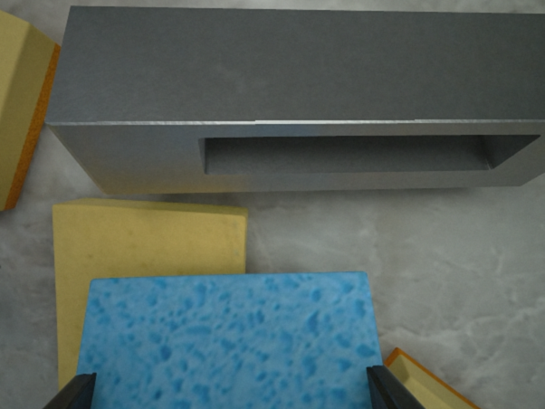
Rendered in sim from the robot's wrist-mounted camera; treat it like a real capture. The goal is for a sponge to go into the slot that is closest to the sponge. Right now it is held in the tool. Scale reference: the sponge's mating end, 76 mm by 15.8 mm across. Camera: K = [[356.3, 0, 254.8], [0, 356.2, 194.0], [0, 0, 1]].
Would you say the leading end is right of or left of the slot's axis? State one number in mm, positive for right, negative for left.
-37.4
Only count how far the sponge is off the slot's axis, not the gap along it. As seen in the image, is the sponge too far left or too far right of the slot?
Too far left
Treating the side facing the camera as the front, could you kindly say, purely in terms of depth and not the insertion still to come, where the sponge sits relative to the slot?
Behind it
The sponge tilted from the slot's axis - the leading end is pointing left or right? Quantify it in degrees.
0°
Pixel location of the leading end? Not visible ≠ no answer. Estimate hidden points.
(232, 275)
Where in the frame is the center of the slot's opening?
(363, 155)
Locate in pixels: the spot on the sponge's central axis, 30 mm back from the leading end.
(233, 391)
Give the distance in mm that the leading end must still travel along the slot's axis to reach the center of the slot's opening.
21.4 mm
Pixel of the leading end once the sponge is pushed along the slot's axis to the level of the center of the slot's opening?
(230, 207)
